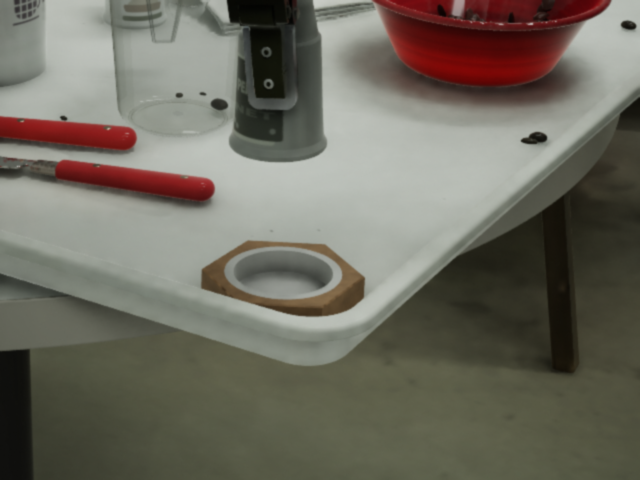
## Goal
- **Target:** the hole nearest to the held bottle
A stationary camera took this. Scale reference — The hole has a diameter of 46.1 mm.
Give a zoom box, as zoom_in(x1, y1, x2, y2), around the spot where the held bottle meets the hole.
zoom_in(120, 130, 390, 400)
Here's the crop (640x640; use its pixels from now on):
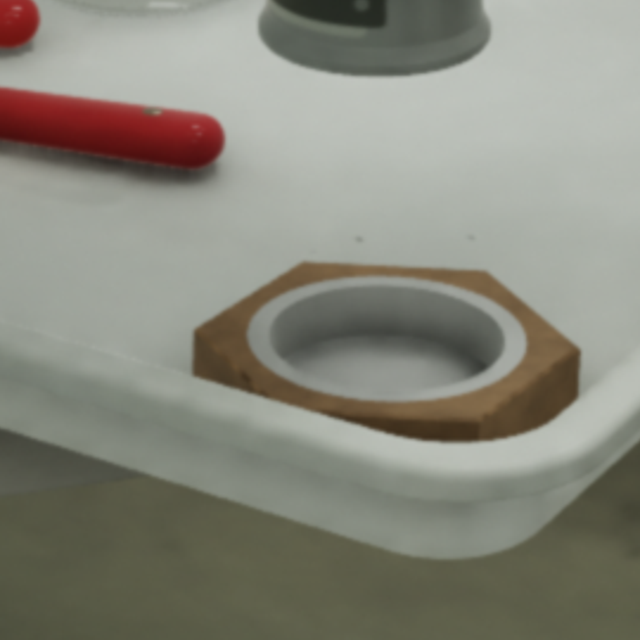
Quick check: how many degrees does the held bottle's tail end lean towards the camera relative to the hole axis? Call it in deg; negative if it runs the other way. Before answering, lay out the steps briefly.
If it were straight, the held bottle would be seen about 68° from end-on
It's seen about 69° from end-on
Its tail end leans 69 - 68 = 1° away from the camera, so its leading end points towards the camera
=> -1
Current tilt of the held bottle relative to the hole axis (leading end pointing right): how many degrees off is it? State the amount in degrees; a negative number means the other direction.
1
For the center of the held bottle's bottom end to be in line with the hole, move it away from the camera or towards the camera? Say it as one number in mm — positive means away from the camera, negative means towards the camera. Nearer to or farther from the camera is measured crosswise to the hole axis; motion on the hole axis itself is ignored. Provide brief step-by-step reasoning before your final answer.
Leading end at (374, 34), hole at (387, 337)
Gap along the axis ≈ 55.7 mm
Pushed straight in, it lands at (365, 293)
Its miss has a component of 42.4 px away from the camera
Scale that way ≈ 2.25 px/mm
Offset = 42.4 / 2.25 = 18.8 mm
=> -18.8
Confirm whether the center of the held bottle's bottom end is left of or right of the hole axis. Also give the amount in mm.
Left, 4.7 mm
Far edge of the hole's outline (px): (388, 285)
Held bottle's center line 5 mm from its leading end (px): (374, 10)
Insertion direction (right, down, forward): [-0.04, 0.90, 0.43]
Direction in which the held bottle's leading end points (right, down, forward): [-0.03, 0.91, 0.41]
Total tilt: 2°
